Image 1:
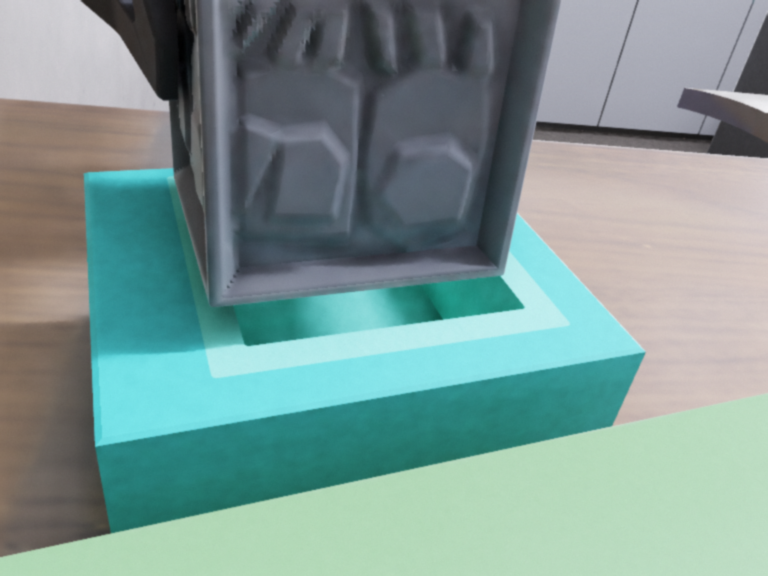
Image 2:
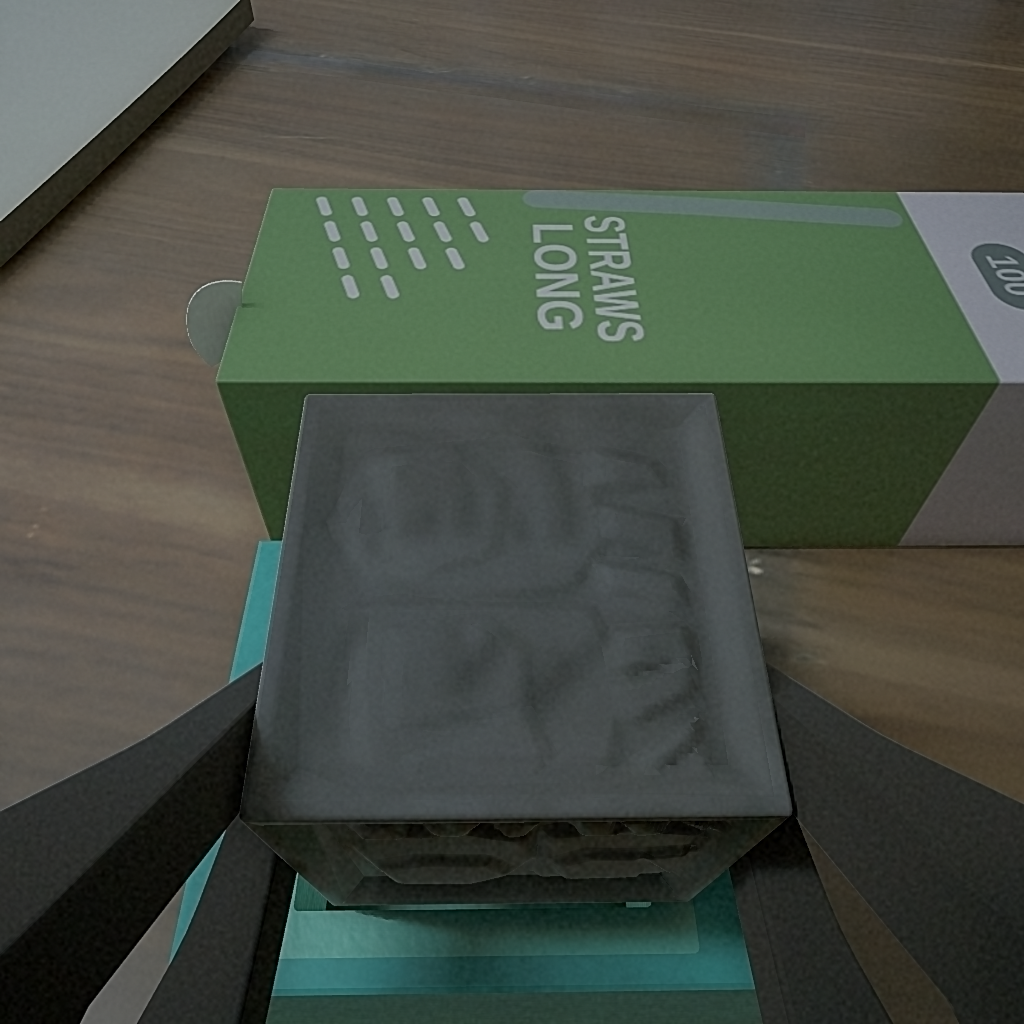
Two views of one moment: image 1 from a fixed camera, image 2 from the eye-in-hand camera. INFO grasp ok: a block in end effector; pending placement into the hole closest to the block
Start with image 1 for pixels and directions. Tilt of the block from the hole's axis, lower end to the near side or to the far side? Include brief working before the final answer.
If it were straight, the block would be seen about 59° from end-on
It's seen about 64° from end-on
Its tail end leans 64 - 59 = 5° to the far side, so its lower end points to the near side
Answer: Near side
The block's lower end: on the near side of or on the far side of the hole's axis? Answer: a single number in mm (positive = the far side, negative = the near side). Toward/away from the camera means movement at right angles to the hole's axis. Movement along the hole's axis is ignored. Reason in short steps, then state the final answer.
Image 1: lower end at (325, 223), hole at (350, 244)
Image 2: lower end at (509, 728), hole at (475, 739)
Let g be the gap along the axis, d the offset away from image 1's camera, and s the offset to the right in image 1
s ≈ -5.6 mm
In image 1 it looks 3.5 mm out along the axis: 0.84 g + 0.54 d + 0.01 s = 3.5
In image 2 it looks 1.4 mm out along the axis: 0.4 g - 0.85 d + 0.35 s = 1.4
Solving: g = 5.2 mm, d = -1.5 mm
Answer: -1.5
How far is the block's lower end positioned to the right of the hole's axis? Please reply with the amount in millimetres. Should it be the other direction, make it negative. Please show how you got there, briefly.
Lower end at (325, 223), hole at (350, 244)
Gap along the axis ≈ 5.3 mm
Pushed straight in, it lands at (323, 245)
Its miss has a component of 27.0 px left
Scale that way ≈ 4.84 px/mm
Offset = 27.0 / 4.84 = 5.6 mm
Answer: -5.6
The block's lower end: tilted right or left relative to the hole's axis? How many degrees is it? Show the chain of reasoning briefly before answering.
Lower end at (325, 223)
30 mm back along its center line: (333, 73)
If it were straight, that would be at (337, 78)
The difference has a component of 4.6 px left
At about 5.64 px/mm, that's 4.6 / 5.64 = 0.8 mm
Its tail end leans asin(0.8 / 30) = 2° that way, so its lower end points right
Answer: 2 deg right
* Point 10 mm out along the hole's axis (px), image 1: (355, 202)
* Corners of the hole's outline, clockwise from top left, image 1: (199, 188), (421, 175), (526, 308), (245, 346)
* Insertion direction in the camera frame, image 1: [-0.12, 0.80, 0.59]
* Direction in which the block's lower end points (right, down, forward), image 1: [-0.09, 0.85, 0.51]
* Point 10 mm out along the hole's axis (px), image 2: (474, 713)
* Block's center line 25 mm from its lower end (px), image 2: (511, 670)
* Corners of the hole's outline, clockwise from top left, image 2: (334, 604), (618, 603), (651, 907), (293, 911)
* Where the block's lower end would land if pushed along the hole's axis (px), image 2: (509, 741)
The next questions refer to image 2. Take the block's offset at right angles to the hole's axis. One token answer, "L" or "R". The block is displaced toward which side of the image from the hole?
R
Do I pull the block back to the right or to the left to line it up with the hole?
left
